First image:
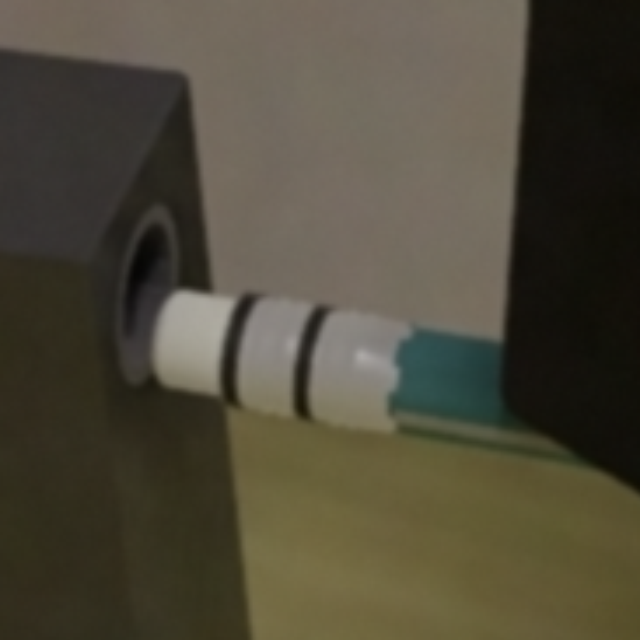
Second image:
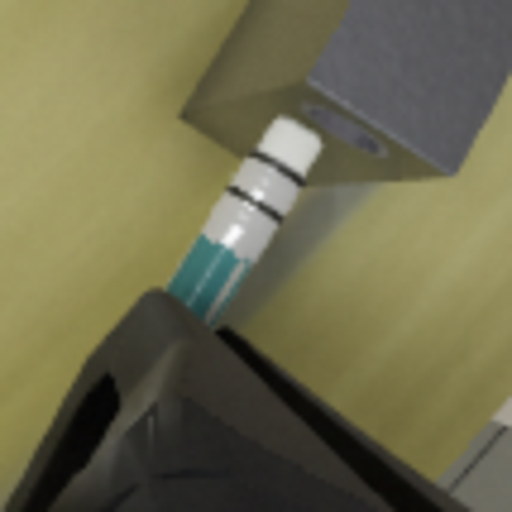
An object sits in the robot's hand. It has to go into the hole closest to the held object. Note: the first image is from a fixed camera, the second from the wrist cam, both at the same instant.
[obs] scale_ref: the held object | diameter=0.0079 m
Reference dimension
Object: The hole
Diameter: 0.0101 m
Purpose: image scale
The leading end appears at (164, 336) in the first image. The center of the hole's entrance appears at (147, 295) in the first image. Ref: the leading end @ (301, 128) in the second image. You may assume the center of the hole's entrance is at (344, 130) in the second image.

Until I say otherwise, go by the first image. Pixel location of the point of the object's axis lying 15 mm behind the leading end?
(375, 373)

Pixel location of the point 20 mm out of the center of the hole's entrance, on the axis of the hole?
(424, 333)

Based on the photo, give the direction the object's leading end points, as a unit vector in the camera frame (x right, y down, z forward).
[-0.96, -0.18, 0.21]

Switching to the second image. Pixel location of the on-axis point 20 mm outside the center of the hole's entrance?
(261, 269)

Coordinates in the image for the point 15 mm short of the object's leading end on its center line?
(236, 233)

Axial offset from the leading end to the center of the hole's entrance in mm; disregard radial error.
3.0 mm

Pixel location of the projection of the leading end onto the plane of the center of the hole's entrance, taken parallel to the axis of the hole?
(313, 108)

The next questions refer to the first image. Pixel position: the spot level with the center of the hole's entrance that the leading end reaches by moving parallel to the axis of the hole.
(123, 330)

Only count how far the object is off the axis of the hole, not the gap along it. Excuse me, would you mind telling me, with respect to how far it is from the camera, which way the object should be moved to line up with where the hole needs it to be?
Farther from the camera

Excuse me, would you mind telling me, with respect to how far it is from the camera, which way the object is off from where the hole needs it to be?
Too near the camera

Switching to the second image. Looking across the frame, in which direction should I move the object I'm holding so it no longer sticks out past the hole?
To the right.

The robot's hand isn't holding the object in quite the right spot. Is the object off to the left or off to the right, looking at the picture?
It's off to the left.
